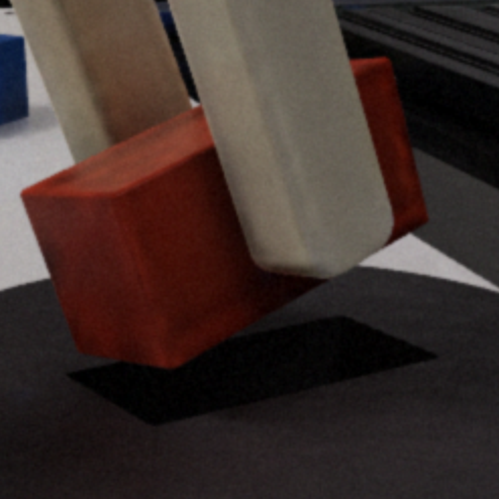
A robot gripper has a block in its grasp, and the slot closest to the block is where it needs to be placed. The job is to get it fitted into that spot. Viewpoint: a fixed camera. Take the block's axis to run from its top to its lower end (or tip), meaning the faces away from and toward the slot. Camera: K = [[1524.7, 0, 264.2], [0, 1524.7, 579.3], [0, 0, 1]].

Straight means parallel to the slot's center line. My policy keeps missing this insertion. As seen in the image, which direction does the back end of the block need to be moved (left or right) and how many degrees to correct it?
Right, 17 degrees
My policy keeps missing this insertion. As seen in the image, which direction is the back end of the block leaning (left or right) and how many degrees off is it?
Left, 17 degrees
